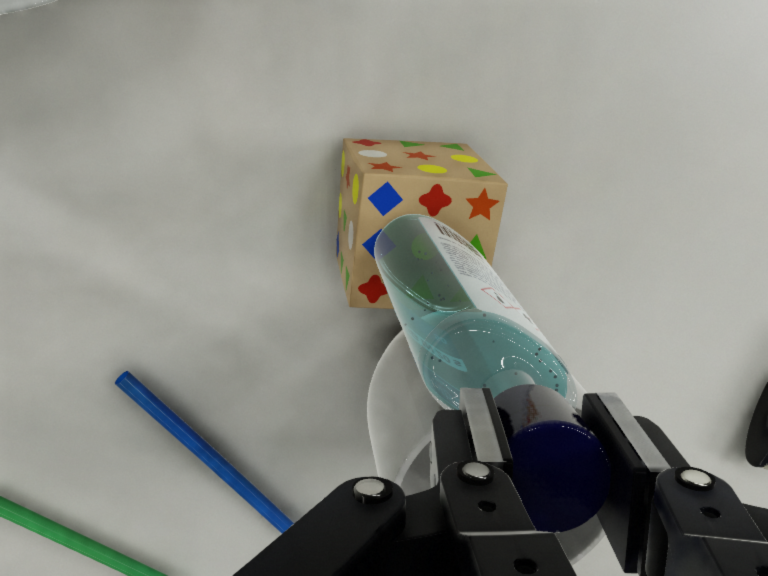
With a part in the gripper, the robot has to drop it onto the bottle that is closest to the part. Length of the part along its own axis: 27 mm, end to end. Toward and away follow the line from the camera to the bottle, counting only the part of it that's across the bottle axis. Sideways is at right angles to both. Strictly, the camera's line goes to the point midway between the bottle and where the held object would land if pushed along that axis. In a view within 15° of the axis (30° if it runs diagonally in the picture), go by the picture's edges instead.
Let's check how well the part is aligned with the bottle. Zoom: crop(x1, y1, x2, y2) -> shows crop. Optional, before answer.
crop(330, 286, 620, 576)
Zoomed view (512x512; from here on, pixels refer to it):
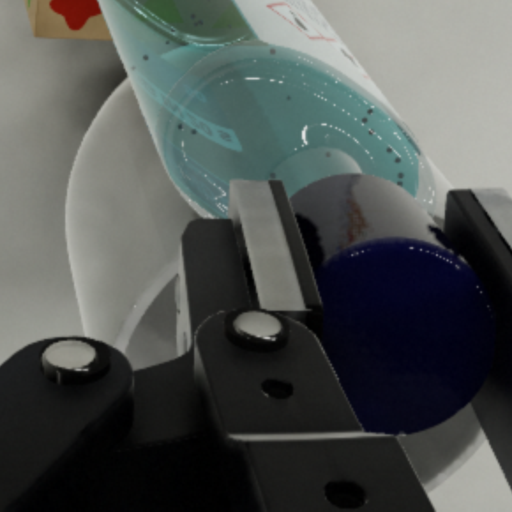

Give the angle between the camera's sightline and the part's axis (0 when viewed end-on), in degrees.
24 degrees

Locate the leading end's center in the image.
(349, 256)

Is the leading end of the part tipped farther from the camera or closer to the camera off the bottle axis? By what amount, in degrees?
farther, 18 degrees

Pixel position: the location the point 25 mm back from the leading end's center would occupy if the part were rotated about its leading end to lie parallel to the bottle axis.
(423, 383)

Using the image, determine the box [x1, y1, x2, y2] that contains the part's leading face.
[262, 172, 437, 338]

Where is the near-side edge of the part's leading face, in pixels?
(307, 183)

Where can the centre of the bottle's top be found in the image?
(314, 192)

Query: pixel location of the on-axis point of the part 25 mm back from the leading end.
(390, 336)

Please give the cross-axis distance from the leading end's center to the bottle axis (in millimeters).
0.4 mm
